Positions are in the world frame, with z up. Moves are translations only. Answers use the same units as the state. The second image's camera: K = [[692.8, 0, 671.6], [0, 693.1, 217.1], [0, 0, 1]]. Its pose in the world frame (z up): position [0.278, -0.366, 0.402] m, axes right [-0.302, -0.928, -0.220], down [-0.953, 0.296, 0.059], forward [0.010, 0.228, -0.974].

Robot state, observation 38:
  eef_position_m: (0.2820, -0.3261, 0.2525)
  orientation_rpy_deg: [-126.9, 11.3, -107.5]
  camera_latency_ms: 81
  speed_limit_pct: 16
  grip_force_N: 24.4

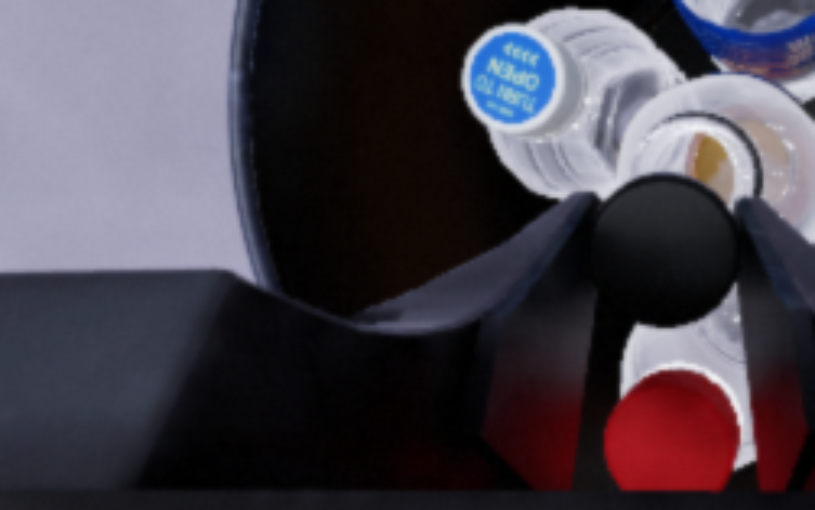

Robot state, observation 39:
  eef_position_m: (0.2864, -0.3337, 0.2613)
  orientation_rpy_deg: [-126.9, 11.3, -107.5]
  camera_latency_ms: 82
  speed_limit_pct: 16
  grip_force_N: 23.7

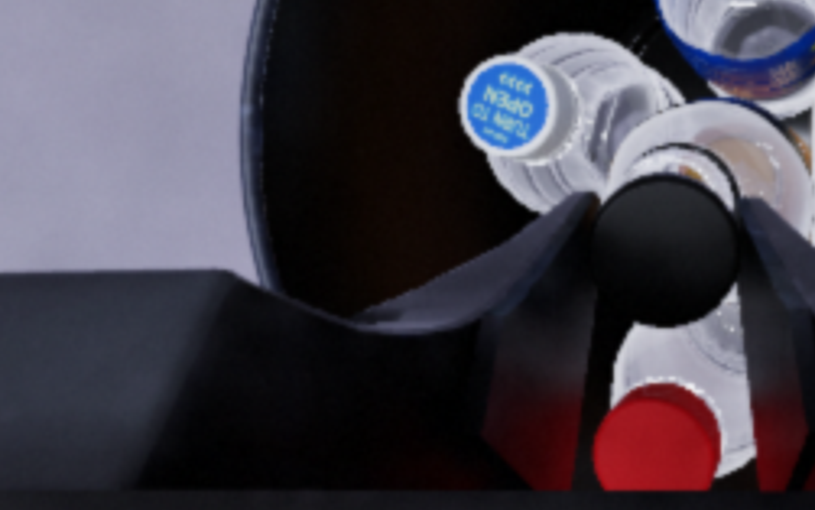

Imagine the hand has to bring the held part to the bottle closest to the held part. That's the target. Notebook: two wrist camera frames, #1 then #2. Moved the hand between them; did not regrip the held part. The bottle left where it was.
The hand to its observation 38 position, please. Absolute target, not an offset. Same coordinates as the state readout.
(0.2820, -0.3261, 0.2525)
